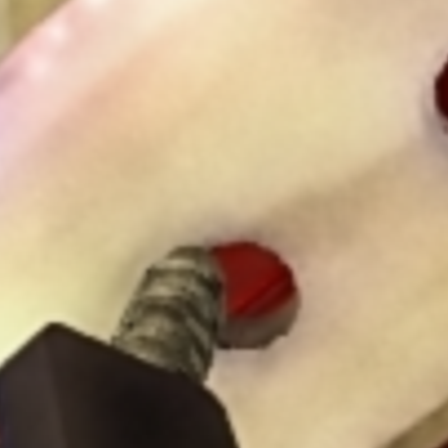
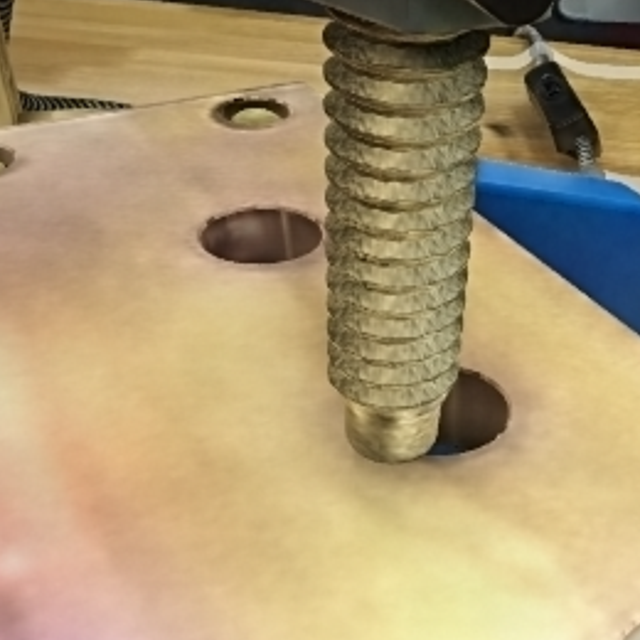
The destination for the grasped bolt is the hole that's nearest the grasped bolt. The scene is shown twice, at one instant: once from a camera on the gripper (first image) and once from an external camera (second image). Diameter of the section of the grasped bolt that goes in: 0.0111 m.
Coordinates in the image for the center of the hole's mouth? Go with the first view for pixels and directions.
(241, 297)

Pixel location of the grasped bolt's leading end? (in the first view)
(192, 273)

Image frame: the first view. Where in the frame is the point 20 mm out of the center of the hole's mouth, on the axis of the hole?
(225, 366)

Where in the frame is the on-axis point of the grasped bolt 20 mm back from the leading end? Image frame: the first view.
(161, 352)

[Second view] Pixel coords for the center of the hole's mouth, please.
(437, 408)

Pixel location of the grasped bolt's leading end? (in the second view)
(391, 436)

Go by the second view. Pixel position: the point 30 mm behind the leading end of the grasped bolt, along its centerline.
(402, 138)

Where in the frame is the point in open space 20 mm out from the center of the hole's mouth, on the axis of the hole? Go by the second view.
(433, 224)

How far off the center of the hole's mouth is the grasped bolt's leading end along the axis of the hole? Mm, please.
0.9 mm

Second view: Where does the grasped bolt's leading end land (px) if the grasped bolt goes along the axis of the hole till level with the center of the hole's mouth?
(391, 444)

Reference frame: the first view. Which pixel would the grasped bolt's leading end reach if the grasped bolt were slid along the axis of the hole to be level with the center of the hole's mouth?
(193, 271)

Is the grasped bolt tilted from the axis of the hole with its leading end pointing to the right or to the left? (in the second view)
left

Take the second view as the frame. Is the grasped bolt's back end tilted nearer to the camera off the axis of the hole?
yes

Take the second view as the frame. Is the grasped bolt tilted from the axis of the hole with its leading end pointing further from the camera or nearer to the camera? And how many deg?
further, 3.4°

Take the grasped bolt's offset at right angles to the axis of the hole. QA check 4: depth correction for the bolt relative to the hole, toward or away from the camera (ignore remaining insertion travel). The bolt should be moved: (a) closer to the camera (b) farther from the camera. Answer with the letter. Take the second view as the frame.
b

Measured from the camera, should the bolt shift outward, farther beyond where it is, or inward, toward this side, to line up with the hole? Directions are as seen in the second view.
Outward
